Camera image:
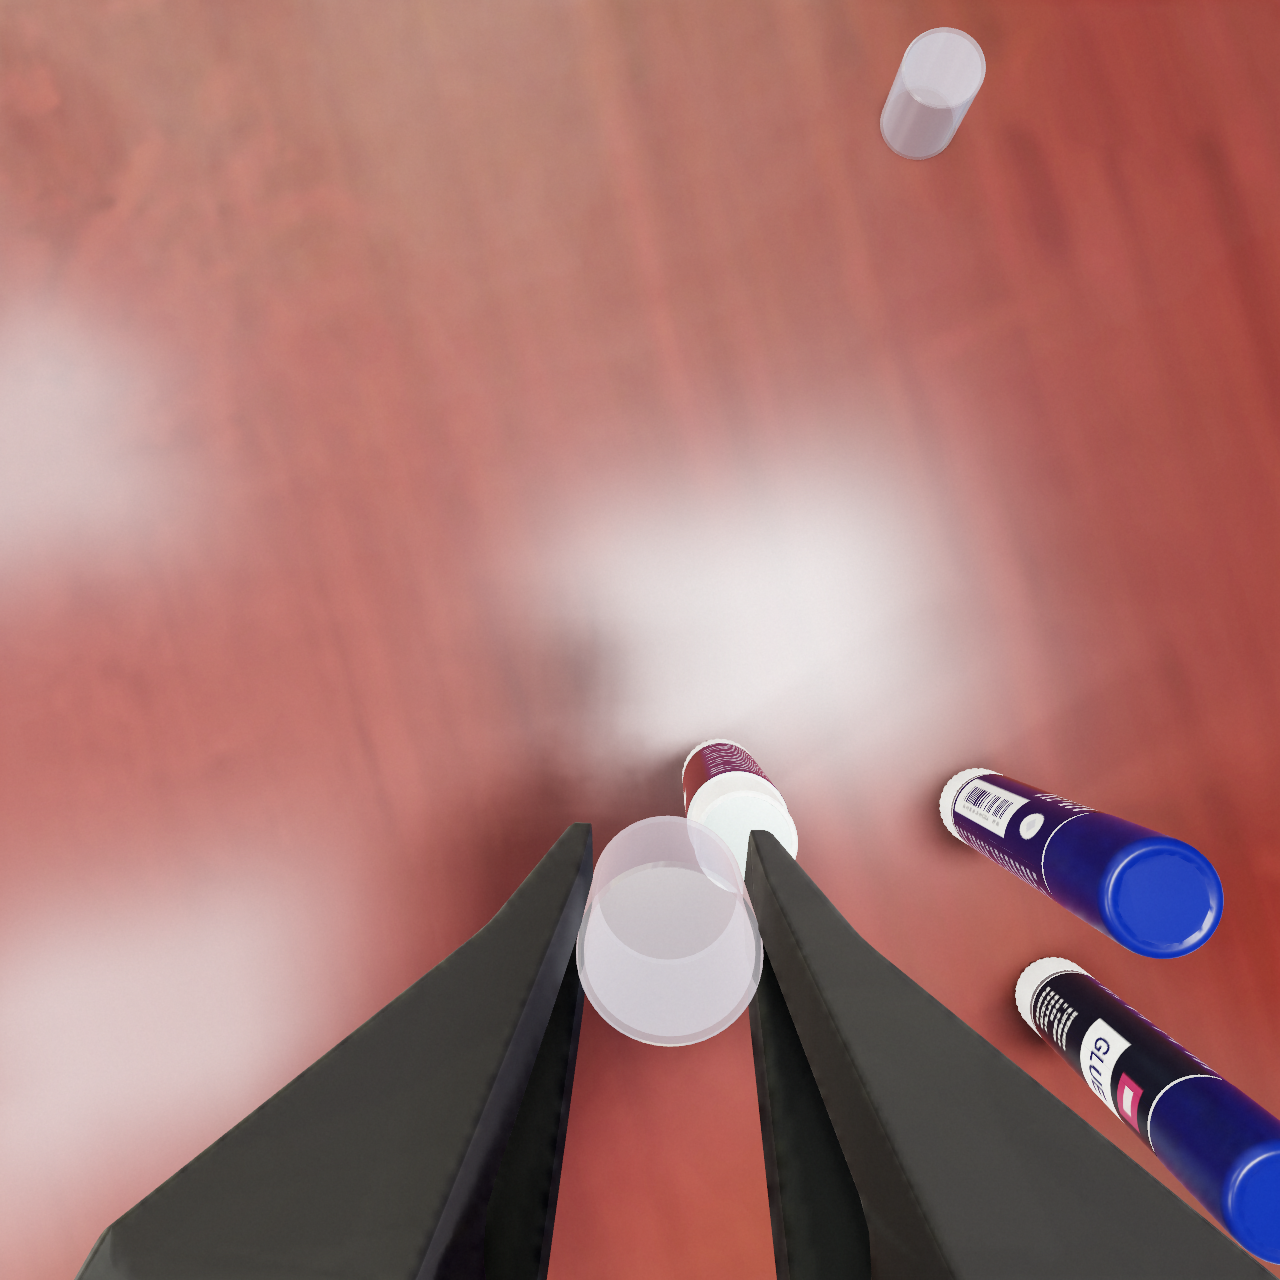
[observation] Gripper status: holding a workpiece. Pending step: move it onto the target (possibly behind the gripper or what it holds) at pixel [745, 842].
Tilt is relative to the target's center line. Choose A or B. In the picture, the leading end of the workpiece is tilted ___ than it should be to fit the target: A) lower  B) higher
B

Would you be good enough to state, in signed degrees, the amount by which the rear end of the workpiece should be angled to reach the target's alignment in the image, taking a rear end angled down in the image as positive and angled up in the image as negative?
-2°

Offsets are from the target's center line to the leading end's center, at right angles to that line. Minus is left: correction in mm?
16.7 mm

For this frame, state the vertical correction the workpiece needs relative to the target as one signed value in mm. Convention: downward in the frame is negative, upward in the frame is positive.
-1.6 mm
